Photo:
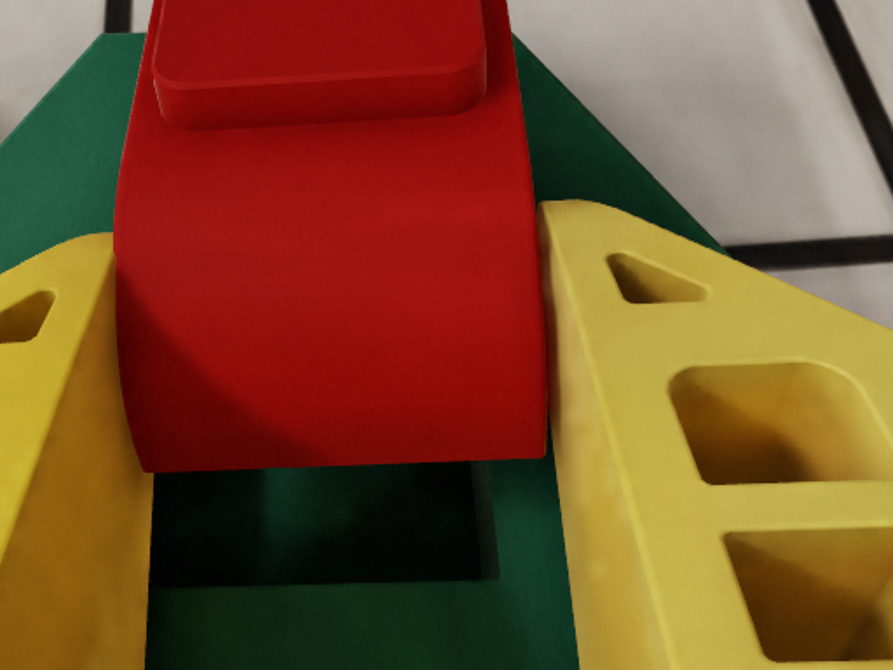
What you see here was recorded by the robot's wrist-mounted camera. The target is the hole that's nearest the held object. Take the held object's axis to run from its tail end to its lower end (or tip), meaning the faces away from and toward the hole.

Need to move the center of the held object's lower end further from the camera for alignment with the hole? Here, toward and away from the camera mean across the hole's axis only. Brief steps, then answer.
Lower end at (343, 237), hole at (304, 331)
Gap along the axis ≈ 11.3 mm
Pushed straight in, it lands at (344, 302)
Its miss has a component of 27.0 px further from the camera
Scale that way ≈ 8.88 px/mm
Offset = 27.0 / 8.88 = 3.0 mm
So: no
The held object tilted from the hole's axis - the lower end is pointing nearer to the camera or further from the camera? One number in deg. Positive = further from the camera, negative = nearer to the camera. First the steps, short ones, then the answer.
Lower end at (343, 237)
20 mm back along its center line: (321, 73)
If it were straight, that would be at (341, 96)
The difference has a component of 26.5 px further from the camera
At about 9.28 px/mm, that's 26.5 / 9.28 = 2.9 mm
Its tail end leans asin(2.9 / 20) = 8° that way, so its lower end points nearer to the camera
So: -8
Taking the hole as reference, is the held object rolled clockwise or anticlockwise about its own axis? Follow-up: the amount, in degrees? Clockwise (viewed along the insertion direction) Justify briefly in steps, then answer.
Across its lower end, its midline runs from (174, 247) to (517, 228)
Matched to the hole, that would run from (173, 250) to (516, 224)
So it's rolled about 2° clockwise
So: 2 degrees clockwise
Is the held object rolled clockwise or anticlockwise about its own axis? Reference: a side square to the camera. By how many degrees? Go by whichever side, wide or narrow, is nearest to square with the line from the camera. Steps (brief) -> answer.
Across its lower end, its midline runs from (174, 247) to (517, 228)
Square to the camera, that would run from (173, 260) to (514, 215)
So it's rolled about 6° clockwise
So: 6 degrees clockwise
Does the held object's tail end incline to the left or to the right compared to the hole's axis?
left
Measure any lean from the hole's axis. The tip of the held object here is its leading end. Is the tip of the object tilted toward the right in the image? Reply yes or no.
yes
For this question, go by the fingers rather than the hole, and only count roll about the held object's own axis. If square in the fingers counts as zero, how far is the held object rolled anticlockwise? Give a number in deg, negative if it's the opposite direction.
0
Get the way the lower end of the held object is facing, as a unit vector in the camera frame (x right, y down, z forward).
[0.10, 0.75, 0.65]
